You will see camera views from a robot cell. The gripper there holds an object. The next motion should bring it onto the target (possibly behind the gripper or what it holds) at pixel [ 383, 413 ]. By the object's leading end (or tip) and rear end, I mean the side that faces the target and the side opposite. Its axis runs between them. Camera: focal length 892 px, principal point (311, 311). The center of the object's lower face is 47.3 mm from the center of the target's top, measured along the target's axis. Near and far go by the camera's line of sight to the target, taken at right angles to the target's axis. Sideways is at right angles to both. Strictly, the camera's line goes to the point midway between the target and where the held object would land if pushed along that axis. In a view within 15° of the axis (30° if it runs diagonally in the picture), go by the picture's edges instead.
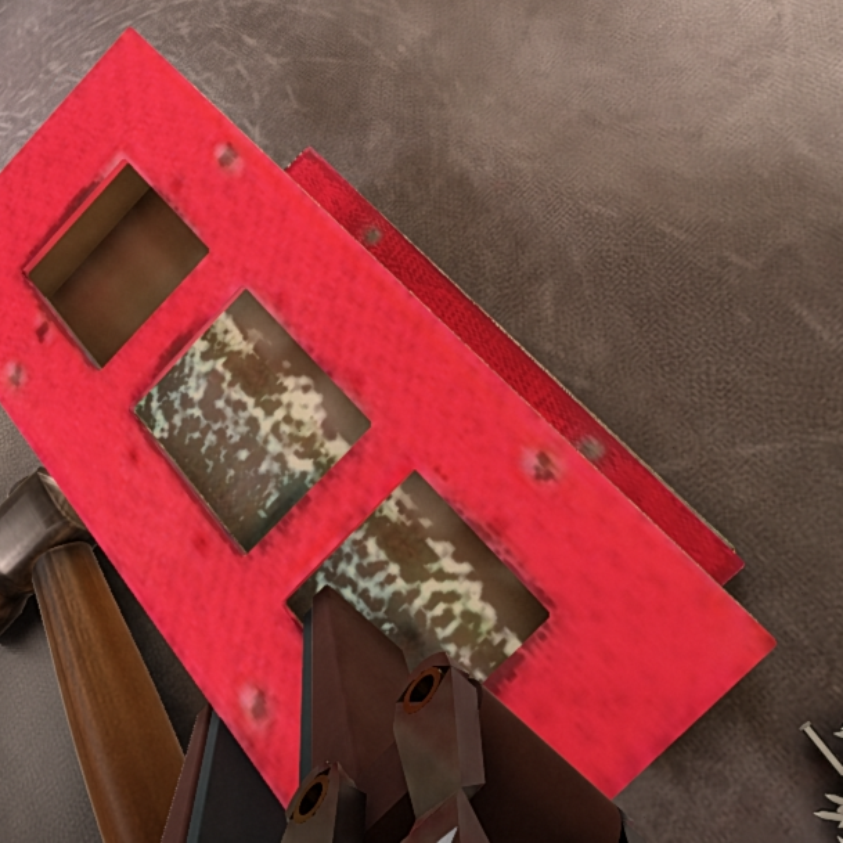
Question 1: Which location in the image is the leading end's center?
(313, 434)

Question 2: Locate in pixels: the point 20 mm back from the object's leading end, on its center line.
(280, 425)

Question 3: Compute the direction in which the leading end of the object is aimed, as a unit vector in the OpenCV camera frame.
[0.36, 0.22, 0.90]

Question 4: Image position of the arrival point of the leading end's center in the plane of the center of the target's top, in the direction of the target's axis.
(382, 471)

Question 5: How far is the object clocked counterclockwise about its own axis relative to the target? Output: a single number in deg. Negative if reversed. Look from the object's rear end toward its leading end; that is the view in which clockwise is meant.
+2

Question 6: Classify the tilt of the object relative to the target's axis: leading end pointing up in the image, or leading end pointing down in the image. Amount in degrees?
4° up

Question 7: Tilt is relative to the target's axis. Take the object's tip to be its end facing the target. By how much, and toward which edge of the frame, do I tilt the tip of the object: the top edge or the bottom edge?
4° toward the bottom edge

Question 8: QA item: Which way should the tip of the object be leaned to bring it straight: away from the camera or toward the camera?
The tip should be leaned 7° toward the camera.

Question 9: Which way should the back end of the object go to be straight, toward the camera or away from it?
Away from the camera, by 7°.

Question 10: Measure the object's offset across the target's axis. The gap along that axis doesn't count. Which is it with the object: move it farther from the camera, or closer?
Move it farther from the camera, 8.9 mm.

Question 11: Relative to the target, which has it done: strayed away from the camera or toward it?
toward

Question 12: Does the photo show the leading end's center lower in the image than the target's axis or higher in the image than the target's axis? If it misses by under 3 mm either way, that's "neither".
lower

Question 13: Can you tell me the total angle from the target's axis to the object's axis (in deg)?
8
